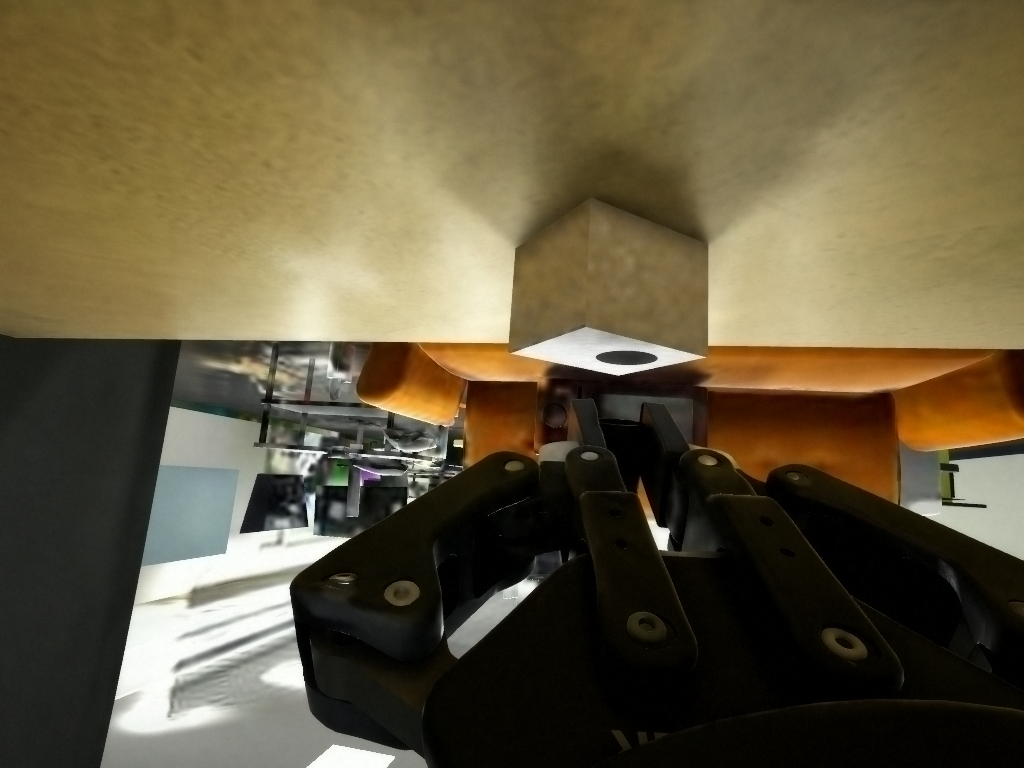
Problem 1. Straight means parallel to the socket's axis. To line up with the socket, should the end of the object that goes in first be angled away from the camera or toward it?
away
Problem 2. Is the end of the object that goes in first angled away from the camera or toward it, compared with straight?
toward
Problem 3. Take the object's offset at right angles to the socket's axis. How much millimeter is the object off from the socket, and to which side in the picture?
2.2 mm to the left
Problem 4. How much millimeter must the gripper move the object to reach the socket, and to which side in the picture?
2.2 mm to the right
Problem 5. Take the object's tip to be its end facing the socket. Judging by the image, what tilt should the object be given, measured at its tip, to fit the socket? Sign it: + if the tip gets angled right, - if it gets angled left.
-2°
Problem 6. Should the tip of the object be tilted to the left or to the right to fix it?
The tip should be tilted to the left.
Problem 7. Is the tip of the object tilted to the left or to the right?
The tip is tilted to the right.
